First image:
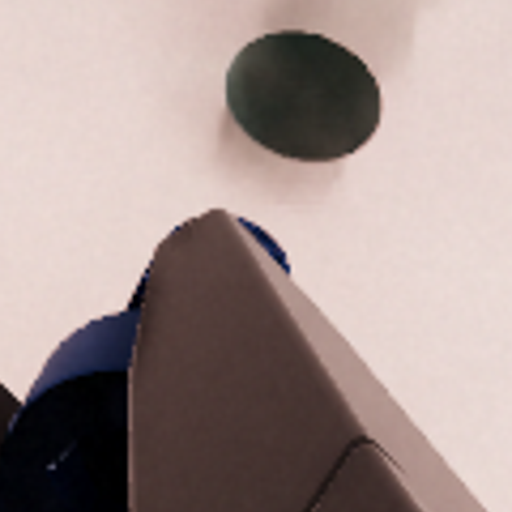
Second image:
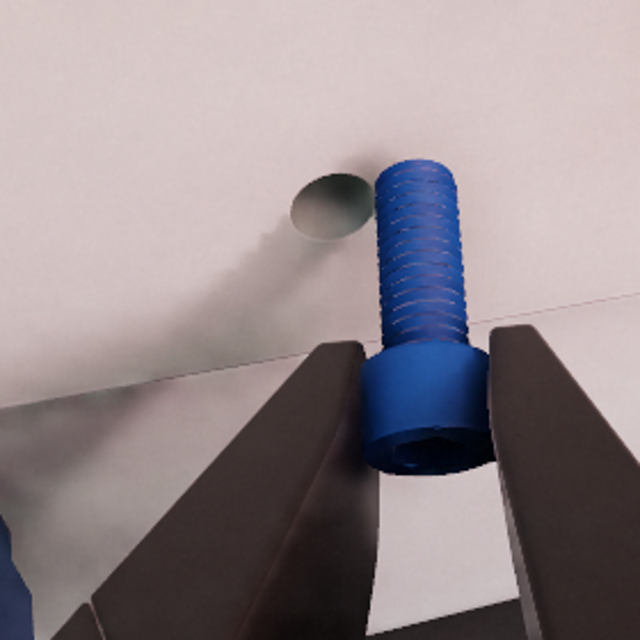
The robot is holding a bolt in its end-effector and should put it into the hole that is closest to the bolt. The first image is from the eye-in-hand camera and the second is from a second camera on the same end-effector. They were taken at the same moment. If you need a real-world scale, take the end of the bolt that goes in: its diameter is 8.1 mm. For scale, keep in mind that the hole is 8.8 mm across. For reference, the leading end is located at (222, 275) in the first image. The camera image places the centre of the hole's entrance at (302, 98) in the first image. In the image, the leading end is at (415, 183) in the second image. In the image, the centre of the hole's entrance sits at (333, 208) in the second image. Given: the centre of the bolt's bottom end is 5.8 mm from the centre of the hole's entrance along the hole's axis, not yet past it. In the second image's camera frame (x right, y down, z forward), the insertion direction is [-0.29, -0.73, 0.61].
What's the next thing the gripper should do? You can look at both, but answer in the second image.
Swing the bolt's back end 16° right and 11° toward the camera, pivoting on its leading end. Shift the bolt 9 mm left and 4 mm away from the camera. Then slide it straight in.
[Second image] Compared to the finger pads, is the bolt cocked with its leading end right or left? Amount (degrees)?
left, 1°
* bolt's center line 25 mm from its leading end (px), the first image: (140, 459)
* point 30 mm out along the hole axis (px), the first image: (165, 455)
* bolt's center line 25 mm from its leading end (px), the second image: (430, 418)
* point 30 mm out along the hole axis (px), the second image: (412, 430)
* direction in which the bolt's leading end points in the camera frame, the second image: [-0.06, -0.90, 0.43]
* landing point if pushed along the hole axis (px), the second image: (399, 147)
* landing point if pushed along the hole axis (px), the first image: (246, 214)
